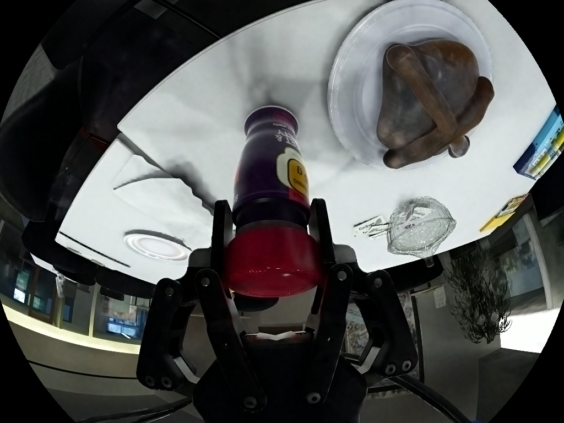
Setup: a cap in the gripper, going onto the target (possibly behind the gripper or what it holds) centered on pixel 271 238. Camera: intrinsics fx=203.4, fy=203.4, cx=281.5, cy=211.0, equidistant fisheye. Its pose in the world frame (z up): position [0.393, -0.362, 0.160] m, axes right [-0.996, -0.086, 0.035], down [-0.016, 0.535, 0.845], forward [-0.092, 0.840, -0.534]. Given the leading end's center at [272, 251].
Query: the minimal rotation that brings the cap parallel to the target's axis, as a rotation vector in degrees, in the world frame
[-6, 1, 0]

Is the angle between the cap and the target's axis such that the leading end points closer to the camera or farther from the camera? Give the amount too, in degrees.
Farther, 6.1°

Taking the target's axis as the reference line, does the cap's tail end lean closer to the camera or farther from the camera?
Closer

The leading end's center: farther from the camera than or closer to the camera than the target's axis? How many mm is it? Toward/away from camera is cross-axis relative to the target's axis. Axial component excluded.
Farther, 0.5 mm

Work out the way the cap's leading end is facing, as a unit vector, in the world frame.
[0.03, 0.11, -0.99]
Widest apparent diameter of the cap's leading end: 90 px
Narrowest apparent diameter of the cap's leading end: 42 px
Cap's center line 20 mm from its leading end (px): [274, 285]
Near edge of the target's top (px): [271, 219]
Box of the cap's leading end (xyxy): [227, 226, 317, 268]
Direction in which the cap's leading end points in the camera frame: [-0.07, -0.78, 0.62]
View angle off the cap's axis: 62.9°
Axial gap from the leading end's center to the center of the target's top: 8.2 mm
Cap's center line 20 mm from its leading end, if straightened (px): [272, 286]
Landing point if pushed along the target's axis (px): [272, 238]
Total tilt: 6.3°
